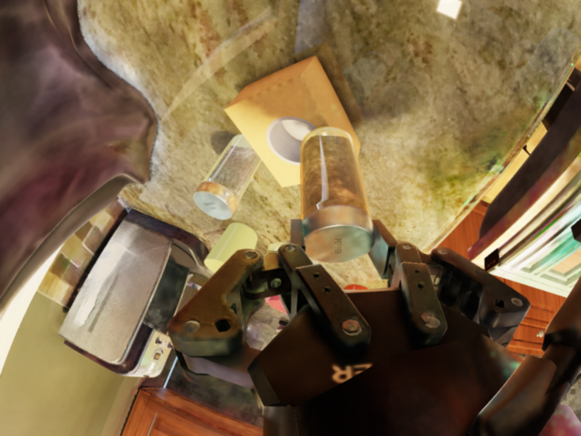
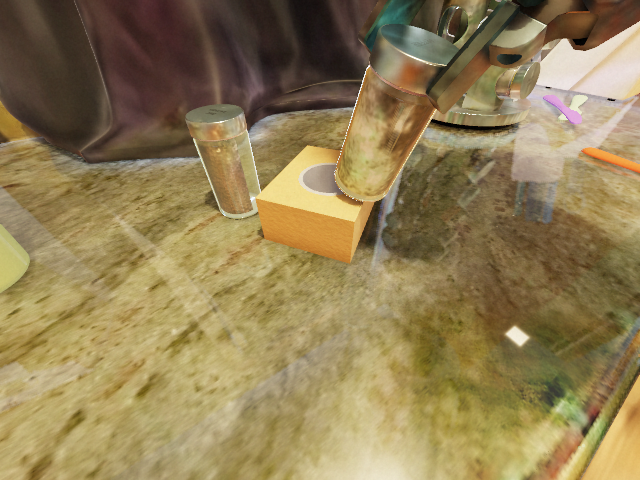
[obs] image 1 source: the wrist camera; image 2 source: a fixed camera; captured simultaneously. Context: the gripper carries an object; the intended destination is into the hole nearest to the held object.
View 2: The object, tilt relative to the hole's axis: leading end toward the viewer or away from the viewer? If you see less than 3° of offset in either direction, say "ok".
away
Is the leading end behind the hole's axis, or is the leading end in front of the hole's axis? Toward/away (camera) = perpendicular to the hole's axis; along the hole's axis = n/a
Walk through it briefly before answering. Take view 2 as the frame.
View 2: leading end at (360, 182), hole at (329, 177)
View 1: leading end at (327, 147), hole at (294, 142)
Let g be the gap along the axis, d the offset away from view 2's camera, and s the offset to the right in view 2
s ≈ 25.6 mm
In view 2 it looks -3.4 mm out along the axis: 0.86 g + 0.51 d - 0.03 s = -3.4
In view 1 it looks 24.8 mm across the axis (right is positive): -0.91 d + 0.41 s = 24.8
Solving: g = 6.3 mm, d = -15.7 mm
So: in front
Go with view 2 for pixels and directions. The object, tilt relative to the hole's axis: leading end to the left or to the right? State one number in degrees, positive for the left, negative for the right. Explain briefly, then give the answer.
Leading end at (360, 182)
50 mm back along its center line: (387, 123)
If it were straight, that would be at (368, 114)
The difference has a component of 17.7 px to the right
At about 1.61 px/mm, that's 17.7 / 1.61 = 11.0 mm
Its tail end leans asin(11.0 / 50) = 13° that way, so its leading end points to the left
So: +13
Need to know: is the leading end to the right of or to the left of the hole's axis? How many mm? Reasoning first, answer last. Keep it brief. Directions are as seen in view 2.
Leading end at (360, 182), hole at (329, 177)
Gap along the axis ≈ 6.4 mm
Pushed straight in, it lands at (359, 189)
Its miss has a component of 30.9 px to the right
Scale that way ≈ 1.21 px/mm
Offset = 30.9 / 1.21 = 25.5 mm
So: 25.5 mm right
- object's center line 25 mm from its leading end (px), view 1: (329, 168)
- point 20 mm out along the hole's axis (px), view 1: (287, 157)
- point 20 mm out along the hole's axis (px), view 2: (330, 155)
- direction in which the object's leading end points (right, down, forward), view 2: [-0.19, 0.53, 0.83]
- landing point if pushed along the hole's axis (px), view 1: (328, 142)
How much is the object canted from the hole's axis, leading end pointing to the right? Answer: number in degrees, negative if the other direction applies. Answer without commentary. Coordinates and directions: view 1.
-16
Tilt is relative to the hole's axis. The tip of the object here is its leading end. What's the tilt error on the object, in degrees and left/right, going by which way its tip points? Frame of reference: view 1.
16° left
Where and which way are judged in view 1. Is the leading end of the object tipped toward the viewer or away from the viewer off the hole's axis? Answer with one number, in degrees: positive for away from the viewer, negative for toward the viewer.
+6
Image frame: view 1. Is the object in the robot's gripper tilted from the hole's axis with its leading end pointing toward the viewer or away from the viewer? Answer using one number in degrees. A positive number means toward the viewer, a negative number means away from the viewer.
-6
